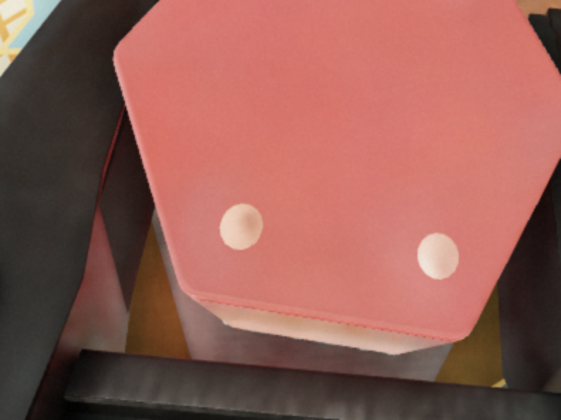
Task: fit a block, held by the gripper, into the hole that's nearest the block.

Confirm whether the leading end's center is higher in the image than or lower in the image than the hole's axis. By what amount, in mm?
Lower, 0.5 mm

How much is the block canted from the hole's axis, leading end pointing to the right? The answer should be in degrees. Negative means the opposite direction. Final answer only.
1

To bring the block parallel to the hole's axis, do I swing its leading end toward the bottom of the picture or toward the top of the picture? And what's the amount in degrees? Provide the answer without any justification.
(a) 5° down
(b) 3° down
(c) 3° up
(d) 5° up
b

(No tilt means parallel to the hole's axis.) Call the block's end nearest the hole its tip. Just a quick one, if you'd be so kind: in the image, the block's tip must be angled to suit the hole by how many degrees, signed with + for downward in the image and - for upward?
+3°

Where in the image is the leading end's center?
[332, 179]

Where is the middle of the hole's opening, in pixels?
[330, 181]

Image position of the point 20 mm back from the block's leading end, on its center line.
[339, 139]

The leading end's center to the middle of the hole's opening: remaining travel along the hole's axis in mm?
Hard to tell when looking along the axis: roughly 0 to 7 mm. A side view would help.

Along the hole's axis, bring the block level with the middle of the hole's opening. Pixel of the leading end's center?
[331, 184]

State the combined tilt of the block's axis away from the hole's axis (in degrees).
3°
